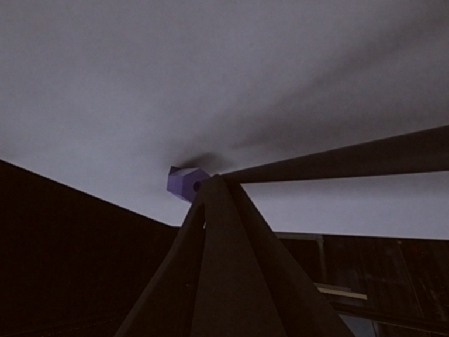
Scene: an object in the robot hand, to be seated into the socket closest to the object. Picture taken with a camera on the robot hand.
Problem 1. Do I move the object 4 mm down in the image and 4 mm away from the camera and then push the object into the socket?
Not yet. Tilt the object's rear end 6° down in the image, pivoting on its leading end. Then make that move, and push it straight in.
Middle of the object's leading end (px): (203, 182)
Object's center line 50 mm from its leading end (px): (258, 174)
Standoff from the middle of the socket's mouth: 17 mm
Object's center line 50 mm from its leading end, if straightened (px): (258, 187)
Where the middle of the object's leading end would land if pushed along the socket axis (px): (193, 181)
